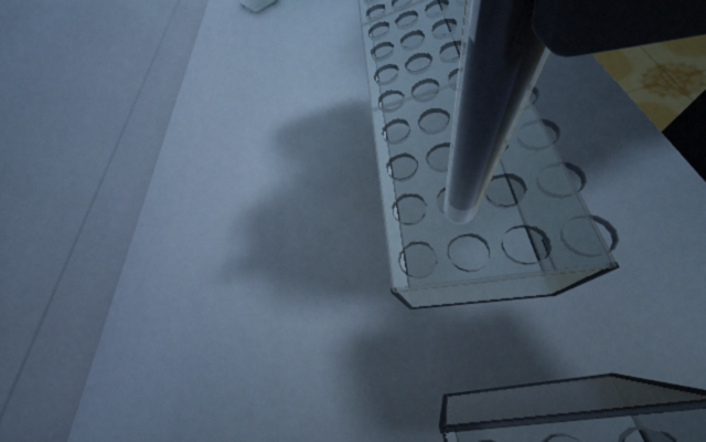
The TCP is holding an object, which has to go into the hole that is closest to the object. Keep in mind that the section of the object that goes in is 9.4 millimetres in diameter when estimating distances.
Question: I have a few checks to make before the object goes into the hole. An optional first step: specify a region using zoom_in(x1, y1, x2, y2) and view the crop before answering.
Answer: zoom_in(390, 140, 530, 280)
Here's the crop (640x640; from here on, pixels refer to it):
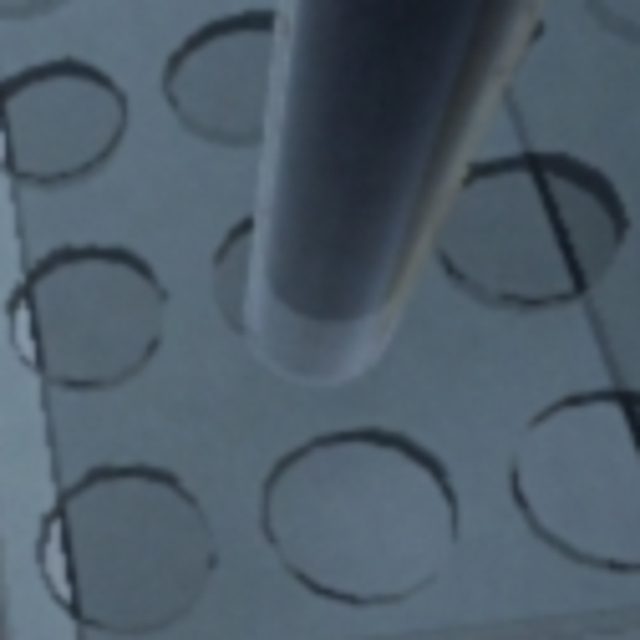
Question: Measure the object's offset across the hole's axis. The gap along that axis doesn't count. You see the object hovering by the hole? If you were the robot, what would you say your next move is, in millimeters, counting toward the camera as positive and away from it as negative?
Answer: -4.9 mm
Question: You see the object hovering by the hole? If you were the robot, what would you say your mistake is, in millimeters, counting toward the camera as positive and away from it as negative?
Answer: +4.9 mm
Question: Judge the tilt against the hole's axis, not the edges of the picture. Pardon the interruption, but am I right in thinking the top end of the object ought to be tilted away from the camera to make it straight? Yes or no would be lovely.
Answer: Yes
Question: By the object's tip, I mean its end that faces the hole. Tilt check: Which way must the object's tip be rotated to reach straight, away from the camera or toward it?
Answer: The tip must be rotated 6° toward the camera.
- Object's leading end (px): (316, 321)
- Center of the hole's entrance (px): (296, 271)
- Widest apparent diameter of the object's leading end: 146 px
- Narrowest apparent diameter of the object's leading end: 126 px
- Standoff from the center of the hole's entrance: 1.9 mm
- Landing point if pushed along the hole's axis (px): (315, 332)
